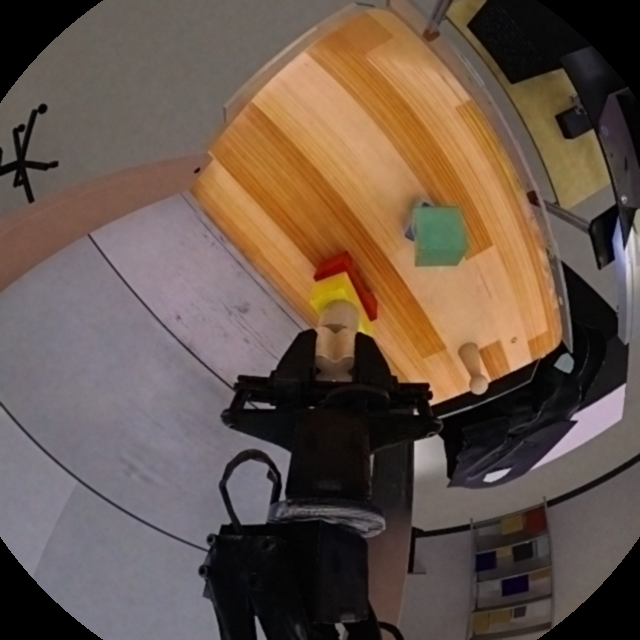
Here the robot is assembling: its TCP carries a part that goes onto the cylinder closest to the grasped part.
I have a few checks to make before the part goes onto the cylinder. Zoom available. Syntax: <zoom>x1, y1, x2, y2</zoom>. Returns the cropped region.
<zoom>290, 290, 390, 390</zoom>
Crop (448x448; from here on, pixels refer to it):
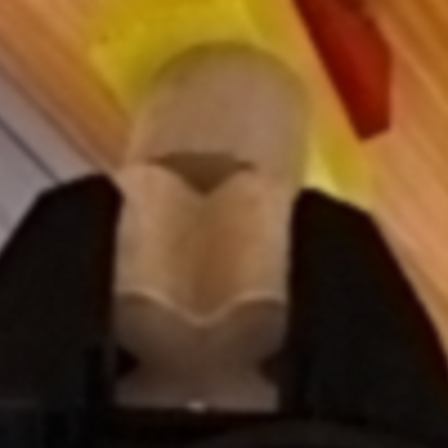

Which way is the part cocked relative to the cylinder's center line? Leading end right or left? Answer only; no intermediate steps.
left

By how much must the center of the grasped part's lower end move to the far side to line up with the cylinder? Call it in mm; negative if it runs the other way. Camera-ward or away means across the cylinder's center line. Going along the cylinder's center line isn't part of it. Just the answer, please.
+1.7

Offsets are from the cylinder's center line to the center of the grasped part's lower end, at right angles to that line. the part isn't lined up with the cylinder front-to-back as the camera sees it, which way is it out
forward, toward the camera
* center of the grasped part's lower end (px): [202, 236]
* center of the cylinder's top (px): [204, 226]
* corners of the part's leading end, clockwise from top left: [110, 161], [298, 167], [286, 304], [115, 298]
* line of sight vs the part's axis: 42°
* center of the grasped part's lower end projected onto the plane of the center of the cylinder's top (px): [206, 218]
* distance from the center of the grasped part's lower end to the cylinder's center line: 1.7 mm
